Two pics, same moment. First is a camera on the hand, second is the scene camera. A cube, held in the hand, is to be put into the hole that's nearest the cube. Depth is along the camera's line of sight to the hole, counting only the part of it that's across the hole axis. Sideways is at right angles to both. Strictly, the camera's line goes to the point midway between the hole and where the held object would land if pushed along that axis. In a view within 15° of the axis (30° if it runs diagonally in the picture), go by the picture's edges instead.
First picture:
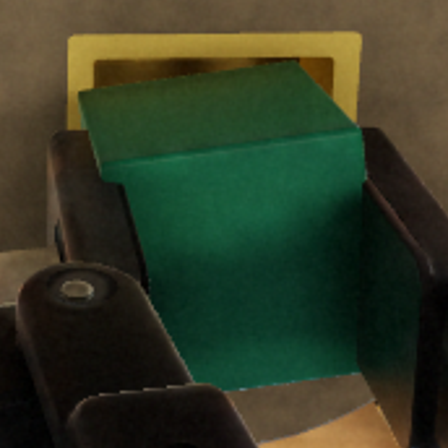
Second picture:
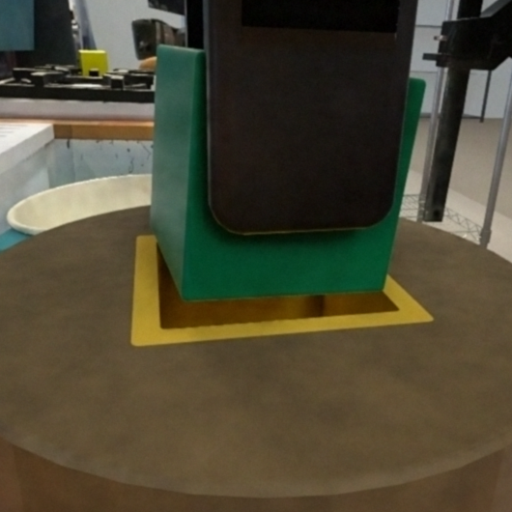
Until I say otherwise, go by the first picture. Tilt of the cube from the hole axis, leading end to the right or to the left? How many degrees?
left, 2.2°
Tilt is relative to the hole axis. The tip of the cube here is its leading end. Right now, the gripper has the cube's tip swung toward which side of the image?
Left
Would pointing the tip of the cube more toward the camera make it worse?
No
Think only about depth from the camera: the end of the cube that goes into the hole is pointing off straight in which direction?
Away from the camera
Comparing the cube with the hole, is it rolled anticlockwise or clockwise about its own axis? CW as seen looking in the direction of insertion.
anticlockwise
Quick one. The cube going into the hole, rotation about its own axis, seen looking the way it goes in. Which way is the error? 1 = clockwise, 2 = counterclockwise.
2
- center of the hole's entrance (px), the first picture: [209, 169]
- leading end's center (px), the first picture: [198, 179]
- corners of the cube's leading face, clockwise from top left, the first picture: [75, 89], [296, 58], [317, 266], [102, 296]
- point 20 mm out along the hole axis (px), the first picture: [239, 239]
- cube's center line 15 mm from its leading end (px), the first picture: [220, 222]
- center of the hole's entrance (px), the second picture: [262, 271]
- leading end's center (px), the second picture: [257, 257]
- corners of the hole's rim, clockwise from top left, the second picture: [156, 241], [328, 234], [401, 311], [160, 329]
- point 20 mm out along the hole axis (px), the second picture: [266, 141]
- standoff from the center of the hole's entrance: 1.7 mm
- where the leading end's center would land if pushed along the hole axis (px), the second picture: [256, 267]
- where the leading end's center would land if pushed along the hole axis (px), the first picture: [196, 173]
